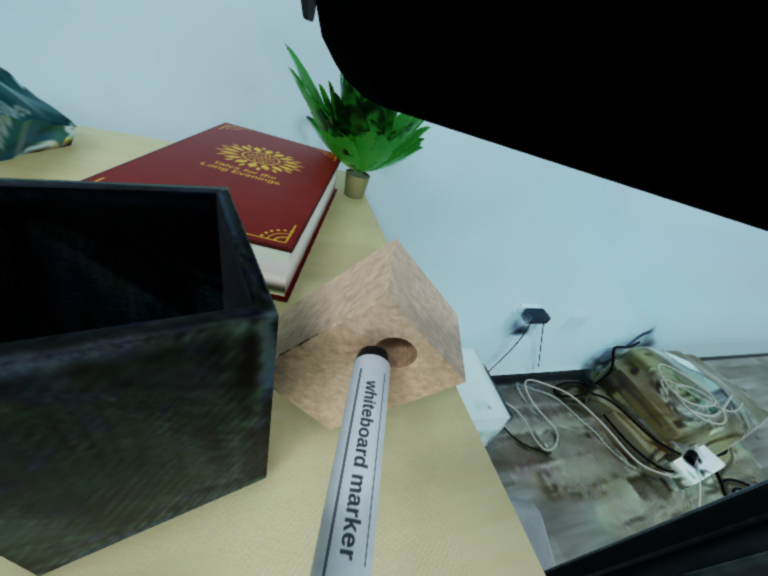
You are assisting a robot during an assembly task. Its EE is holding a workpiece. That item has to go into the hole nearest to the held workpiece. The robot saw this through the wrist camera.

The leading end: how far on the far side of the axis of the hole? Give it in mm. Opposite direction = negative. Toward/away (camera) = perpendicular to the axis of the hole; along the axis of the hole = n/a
-2.2

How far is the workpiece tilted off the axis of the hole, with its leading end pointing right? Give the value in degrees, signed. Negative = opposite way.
-1

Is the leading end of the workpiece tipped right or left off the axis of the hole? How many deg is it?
Left, 1°

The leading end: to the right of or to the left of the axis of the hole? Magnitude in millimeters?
Left, 9.8 mm
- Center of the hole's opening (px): (395, 353)
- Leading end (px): (373, 355)
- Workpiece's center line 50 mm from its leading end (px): (356, 470)
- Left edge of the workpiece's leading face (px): (357, 353)
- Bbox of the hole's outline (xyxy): [373, 337, 417, 367]
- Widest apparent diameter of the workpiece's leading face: 32 px
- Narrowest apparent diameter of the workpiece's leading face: 21 px
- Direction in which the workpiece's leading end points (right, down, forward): [0.09, -0.59, 0.80]
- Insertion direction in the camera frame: [0.10, -0.59, 0.80]
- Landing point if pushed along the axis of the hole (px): (375, 347)
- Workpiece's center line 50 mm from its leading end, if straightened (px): (353, 469)
